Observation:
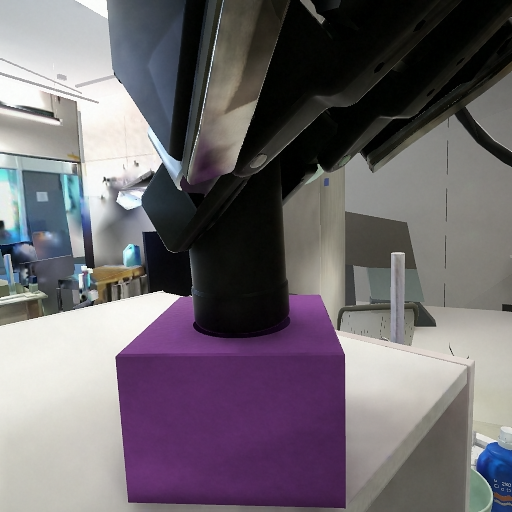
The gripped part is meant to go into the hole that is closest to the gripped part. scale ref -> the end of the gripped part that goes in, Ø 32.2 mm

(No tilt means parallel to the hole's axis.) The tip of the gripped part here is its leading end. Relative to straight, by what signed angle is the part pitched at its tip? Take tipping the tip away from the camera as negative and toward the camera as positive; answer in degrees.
-3°
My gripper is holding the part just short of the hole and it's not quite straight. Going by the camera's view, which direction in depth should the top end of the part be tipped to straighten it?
Away from the camera
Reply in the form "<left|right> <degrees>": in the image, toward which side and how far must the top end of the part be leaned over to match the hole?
right 2
